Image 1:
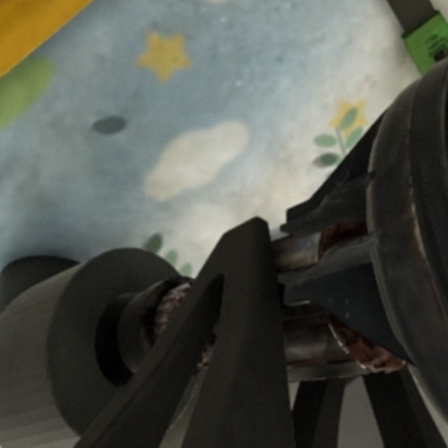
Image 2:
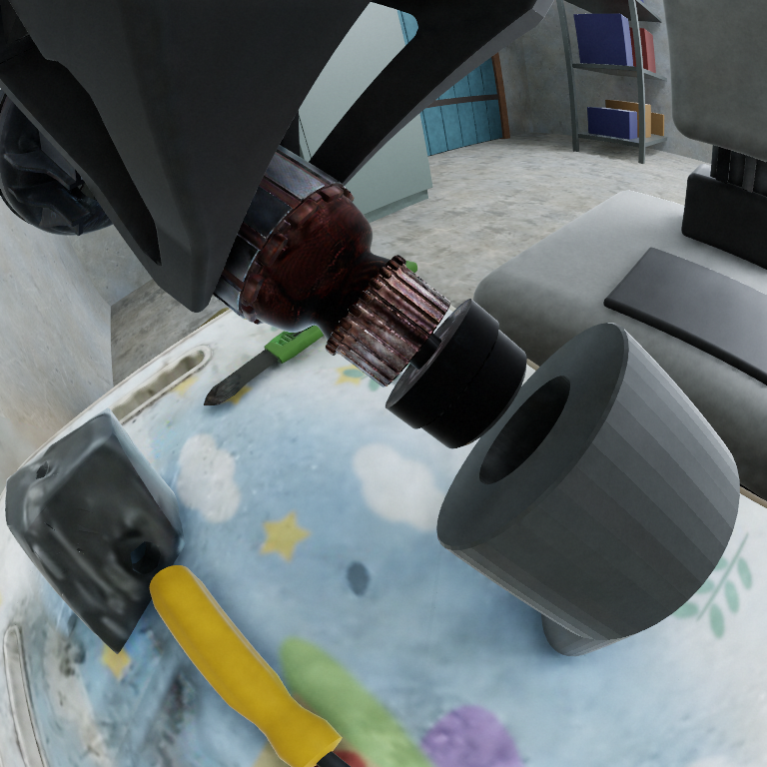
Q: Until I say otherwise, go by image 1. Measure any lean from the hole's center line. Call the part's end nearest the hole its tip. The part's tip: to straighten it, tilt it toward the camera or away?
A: Toward, by 9°.
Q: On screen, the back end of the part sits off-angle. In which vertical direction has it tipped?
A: Down
